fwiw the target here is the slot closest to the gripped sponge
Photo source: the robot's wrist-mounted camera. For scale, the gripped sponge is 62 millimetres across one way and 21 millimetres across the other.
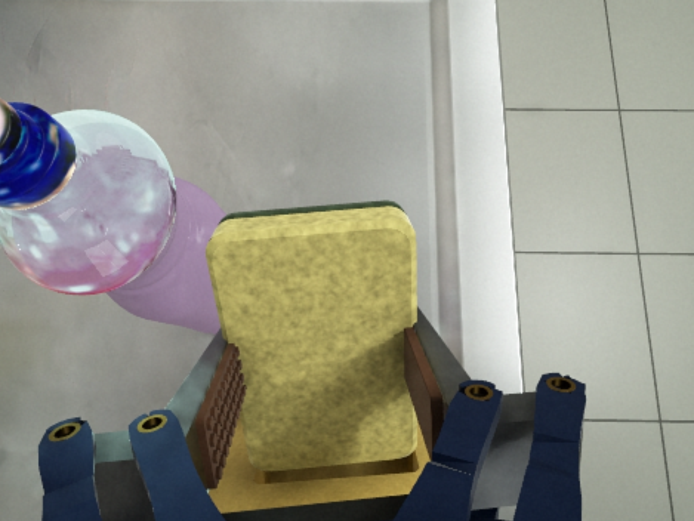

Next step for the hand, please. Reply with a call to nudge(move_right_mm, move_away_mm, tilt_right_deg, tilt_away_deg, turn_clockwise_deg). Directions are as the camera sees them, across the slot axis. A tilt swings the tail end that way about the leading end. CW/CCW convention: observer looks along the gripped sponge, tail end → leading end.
nudge(0.5, 2.2, 1, 12, 1)

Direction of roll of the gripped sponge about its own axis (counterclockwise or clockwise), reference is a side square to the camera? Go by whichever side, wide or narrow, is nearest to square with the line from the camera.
Clockwise
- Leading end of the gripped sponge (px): (334, 446)
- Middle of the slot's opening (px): (336, 458)
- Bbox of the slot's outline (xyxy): [252, 435, 420, 484]
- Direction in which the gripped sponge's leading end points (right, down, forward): [0.06, 0.91, 0.41]
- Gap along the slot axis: 7.3 mm
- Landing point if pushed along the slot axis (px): (335, 462)
